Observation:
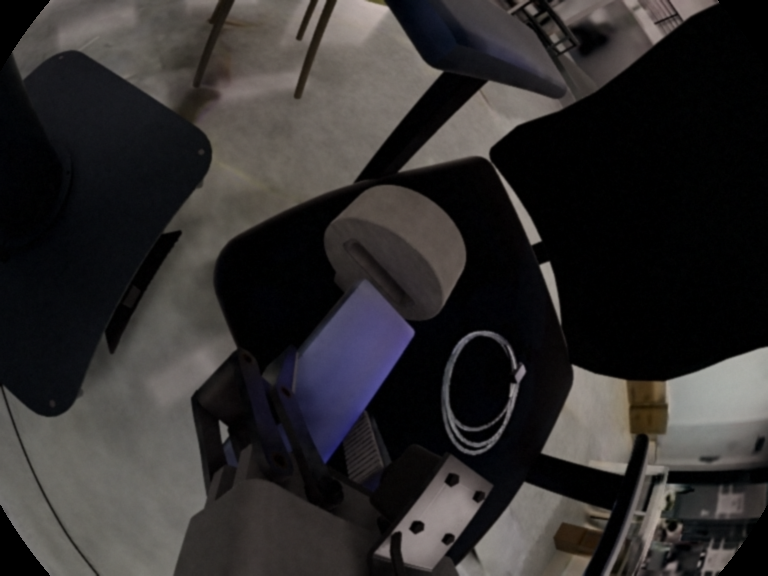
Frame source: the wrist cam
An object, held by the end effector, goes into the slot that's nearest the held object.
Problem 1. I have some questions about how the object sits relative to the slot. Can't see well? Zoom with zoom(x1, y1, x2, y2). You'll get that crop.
zoom(220, 210, 530, 520)
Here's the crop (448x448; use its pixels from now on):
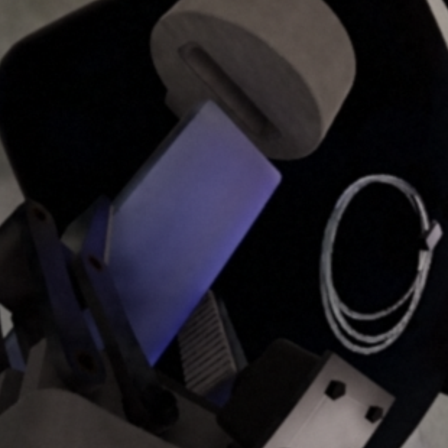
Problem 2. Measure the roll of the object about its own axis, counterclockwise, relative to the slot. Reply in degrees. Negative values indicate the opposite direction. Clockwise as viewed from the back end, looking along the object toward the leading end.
0
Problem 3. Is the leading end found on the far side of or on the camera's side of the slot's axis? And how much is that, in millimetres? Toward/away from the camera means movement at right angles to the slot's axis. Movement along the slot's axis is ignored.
far side, 5.6 mm
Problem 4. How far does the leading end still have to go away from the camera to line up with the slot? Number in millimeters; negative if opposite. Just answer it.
-5.6
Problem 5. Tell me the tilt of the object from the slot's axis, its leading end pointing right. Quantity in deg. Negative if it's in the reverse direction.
2
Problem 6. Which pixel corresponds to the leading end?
(241, 138)
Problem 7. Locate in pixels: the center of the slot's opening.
(230, 94)
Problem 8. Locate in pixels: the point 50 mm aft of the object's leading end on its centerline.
(182, 219)
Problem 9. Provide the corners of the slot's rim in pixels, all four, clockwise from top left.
(179, 55), (198, 44), (280, 132), (257, 137)
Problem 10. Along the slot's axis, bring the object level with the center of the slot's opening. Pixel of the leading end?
(255, 119)
